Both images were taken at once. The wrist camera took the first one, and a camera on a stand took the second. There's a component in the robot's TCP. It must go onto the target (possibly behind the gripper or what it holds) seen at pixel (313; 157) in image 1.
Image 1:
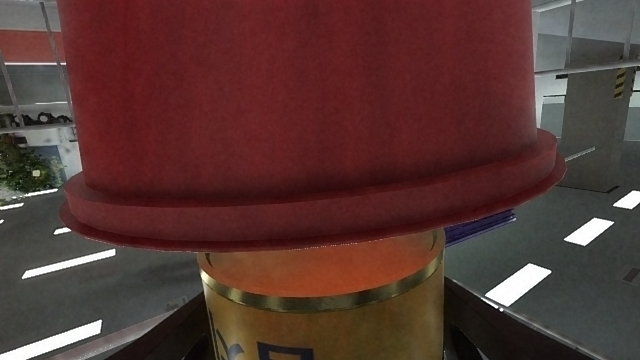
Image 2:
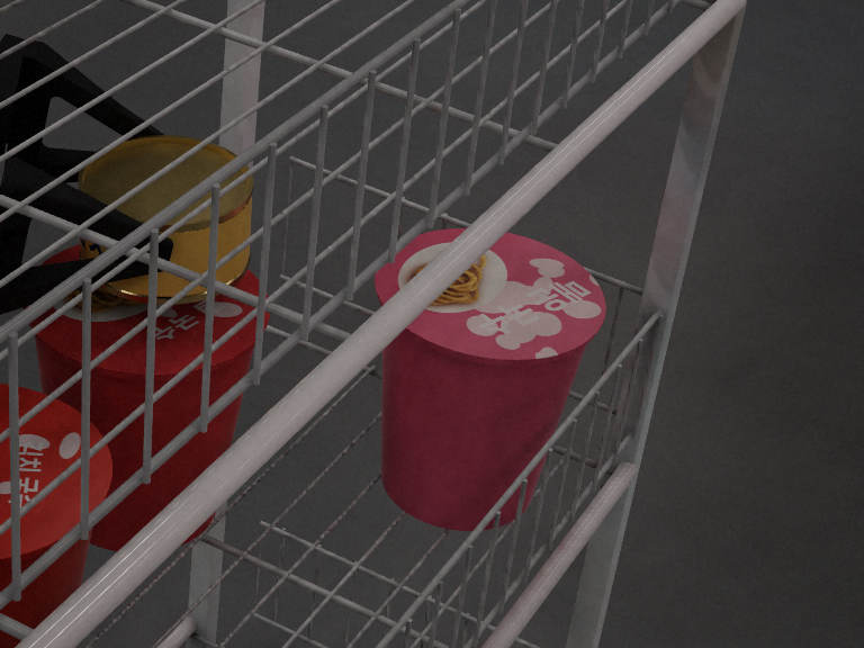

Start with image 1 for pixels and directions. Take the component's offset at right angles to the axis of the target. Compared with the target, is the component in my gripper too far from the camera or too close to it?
It's too far from the camera.
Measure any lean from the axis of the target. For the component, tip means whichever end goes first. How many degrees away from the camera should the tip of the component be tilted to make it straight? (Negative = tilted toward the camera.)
-2°
